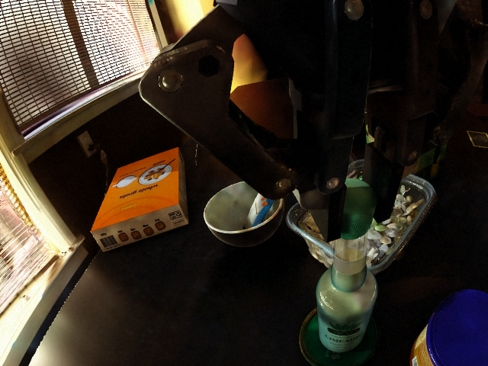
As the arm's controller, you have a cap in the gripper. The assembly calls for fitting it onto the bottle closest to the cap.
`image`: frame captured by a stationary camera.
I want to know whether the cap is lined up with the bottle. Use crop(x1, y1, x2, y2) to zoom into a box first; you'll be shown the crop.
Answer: crop(310, 160, 410, 260)
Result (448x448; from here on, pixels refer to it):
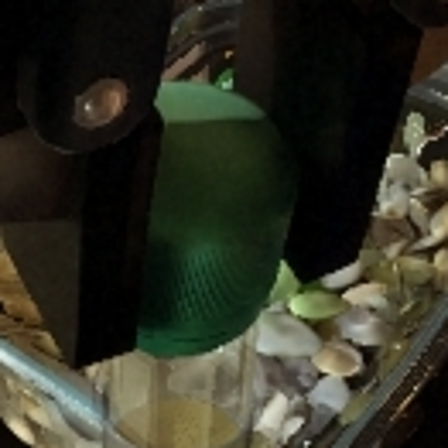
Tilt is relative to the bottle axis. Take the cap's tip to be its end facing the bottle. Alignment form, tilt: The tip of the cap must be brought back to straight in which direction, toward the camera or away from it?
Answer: The tip must be brought back 9° toward the camera.
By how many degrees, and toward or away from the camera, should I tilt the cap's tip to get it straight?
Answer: 9 degrees, toward the camera.
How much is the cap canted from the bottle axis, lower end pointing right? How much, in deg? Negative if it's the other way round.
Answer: -6
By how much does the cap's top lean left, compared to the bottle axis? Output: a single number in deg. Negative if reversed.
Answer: -6
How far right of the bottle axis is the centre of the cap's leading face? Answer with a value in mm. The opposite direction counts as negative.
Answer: -1.7
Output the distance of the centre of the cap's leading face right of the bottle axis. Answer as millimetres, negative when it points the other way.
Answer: -1.7
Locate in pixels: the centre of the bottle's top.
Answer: (183, 310)
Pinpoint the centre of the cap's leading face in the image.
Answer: (171, 271)
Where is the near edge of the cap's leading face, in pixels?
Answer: (166, 357)
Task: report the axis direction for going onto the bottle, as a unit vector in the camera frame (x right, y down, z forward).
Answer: [0.25, 0.81, 0.52]
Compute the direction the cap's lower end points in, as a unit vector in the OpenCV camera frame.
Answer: [0.21, 0.71, 0.67]
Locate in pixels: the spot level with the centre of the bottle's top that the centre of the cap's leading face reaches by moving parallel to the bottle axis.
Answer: (170, 313)
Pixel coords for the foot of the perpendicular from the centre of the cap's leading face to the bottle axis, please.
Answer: (184, 268)
